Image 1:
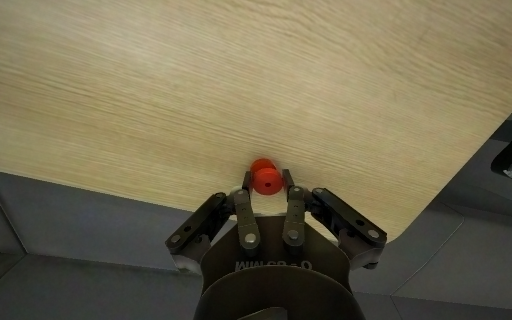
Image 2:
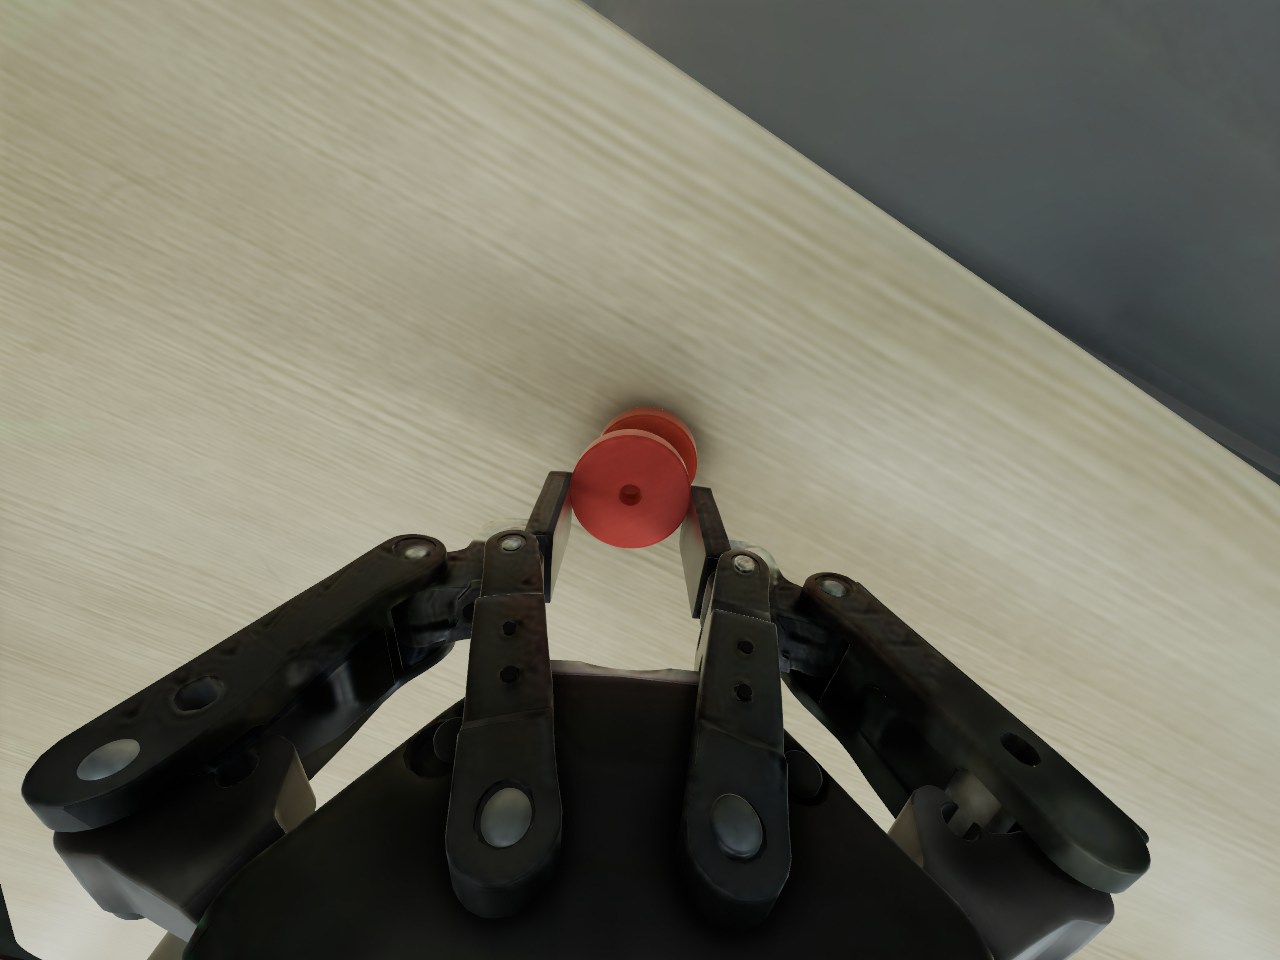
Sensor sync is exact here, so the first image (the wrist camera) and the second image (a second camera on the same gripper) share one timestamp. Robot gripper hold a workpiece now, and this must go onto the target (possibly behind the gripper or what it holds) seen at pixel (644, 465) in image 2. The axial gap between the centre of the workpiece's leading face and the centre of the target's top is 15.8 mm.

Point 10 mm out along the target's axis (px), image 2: (643, 477)
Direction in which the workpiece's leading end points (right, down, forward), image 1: [0.00, -0.54, 0.84]
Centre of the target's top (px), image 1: (263, 173)
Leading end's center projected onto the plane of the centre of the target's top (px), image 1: (266, 173)
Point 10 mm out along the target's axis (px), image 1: (264, 177)
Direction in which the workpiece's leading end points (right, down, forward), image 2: [0.00, -0.31, 0.95]
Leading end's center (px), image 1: (267, 179)
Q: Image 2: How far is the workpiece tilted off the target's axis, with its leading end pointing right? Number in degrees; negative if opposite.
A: -3
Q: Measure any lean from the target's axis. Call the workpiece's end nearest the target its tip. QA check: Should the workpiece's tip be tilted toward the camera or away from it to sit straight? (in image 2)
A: The tip should be tilted 9° toward the camera.
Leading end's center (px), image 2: (630, 484)
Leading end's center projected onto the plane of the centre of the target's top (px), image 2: (634, 463)
